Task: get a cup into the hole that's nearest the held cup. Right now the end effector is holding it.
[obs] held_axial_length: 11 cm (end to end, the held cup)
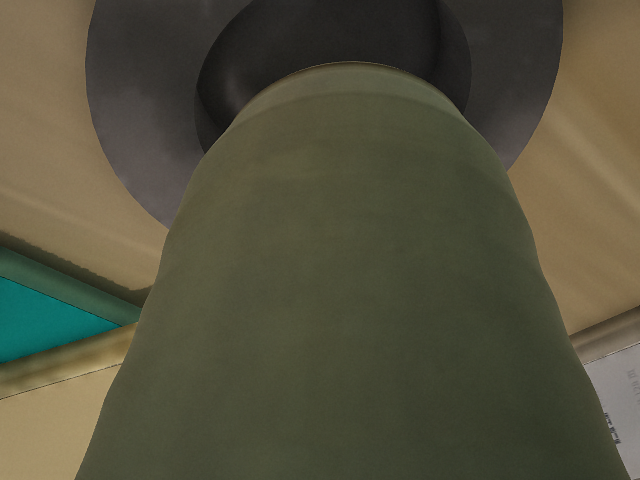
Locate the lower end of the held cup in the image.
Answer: (344, 167)
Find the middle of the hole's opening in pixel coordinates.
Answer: (335, 109)
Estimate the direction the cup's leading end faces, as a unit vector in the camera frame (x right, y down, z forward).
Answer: [0.03, -0.71, 0.71]
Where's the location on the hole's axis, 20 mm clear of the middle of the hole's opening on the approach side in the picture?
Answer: (351, 153)
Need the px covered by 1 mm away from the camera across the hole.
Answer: 3.2
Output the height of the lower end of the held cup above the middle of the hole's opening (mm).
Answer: 16 mm
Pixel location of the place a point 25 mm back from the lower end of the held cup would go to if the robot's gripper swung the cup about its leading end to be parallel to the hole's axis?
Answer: (366, 233)
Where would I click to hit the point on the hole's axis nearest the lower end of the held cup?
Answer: (347, 143)
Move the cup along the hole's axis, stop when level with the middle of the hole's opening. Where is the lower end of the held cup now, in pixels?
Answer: (333, 133)
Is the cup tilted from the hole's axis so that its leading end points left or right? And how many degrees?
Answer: right, 11°
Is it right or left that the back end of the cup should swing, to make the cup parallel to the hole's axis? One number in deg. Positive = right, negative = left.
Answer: 11
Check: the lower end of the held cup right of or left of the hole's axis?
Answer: left
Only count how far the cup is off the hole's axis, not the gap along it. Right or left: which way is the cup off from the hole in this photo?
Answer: It's off to the left.
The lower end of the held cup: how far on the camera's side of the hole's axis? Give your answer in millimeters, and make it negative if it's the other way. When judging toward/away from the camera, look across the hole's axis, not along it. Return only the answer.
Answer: -7
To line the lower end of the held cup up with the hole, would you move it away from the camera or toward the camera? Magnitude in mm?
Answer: toward, 7 mm
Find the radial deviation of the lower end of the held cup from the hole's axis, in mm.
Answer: 7 mm
